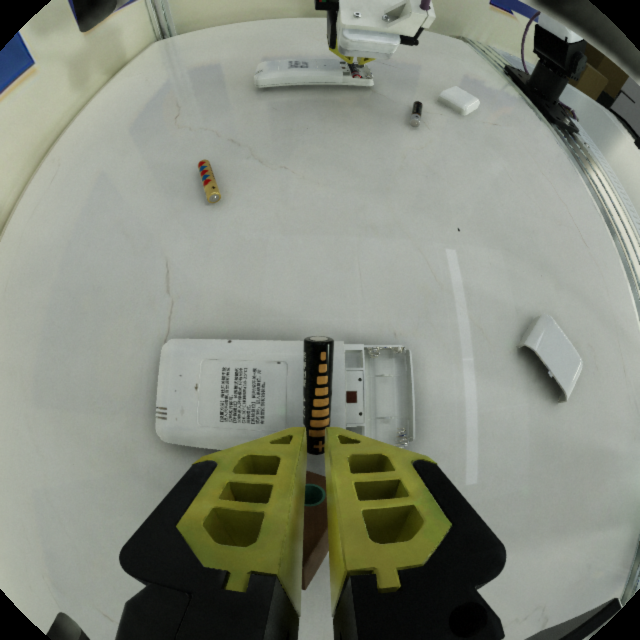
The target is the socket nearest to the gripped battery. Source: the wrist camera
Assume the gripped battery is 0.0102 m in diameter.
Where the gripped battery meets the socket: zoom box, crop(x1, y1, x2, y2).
crop(220, 330, 400, 510)
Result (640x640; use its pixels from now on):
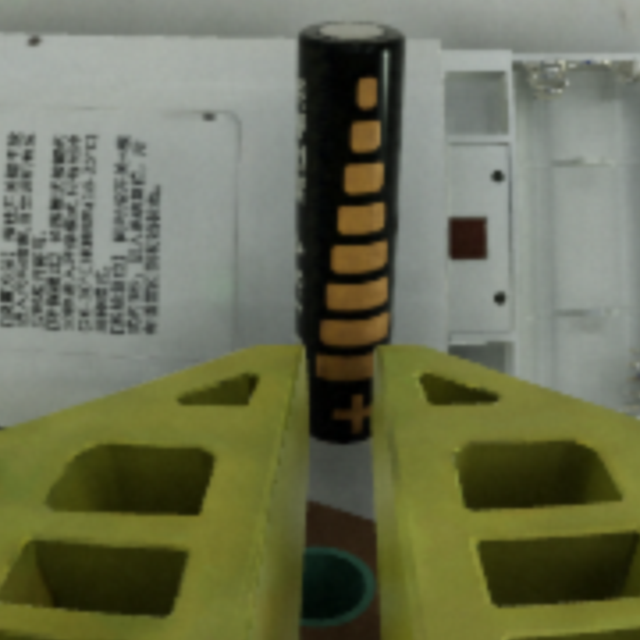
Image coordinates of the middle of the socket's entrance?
(318, 585)
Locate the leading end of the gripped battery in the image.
(341, 427)
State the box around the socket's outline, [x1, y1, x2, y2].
[270, 553, 365, 620]
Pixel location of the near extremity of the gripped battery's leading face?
(341, 454)
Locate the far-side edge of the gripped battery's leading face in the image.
(340, 402)
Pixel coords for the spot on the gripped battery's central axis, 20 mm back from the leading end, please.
(345, 267)
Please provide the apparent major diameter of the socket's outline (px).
95
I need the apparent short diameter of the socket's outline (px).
67
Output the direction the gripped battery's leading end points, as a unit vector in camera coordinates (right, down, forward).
[-0.03, 0.98, 0.17]
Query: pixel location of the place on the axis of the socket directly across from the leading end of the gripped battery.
(316, 452)
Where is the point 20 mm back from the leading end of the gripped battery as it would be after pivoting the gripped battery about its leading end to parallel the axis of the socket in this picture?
(342, 274)
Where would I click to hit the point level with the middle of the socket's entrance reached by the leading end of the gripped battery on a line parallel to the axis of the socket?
(340, 560)
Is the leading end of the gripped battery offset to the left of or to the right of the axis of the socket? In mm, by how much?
2.6 mm right
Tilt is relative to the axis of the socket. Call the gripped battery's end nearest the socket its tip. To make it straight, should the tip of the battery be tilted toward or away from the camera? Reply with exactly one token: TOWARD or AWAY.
AWAY
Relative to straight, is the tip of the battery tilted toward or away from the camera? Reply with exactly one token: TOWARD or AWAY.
TOWARD
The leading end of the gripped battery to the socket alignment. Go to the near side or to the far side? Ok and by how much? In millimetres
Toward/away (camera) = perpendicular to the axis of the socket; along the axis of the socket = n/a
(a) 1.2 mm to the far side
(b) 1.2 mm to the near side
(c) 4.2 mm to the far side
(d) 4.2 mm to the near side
d
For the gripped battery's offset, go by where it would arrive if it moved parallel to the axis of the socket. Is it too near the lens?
No
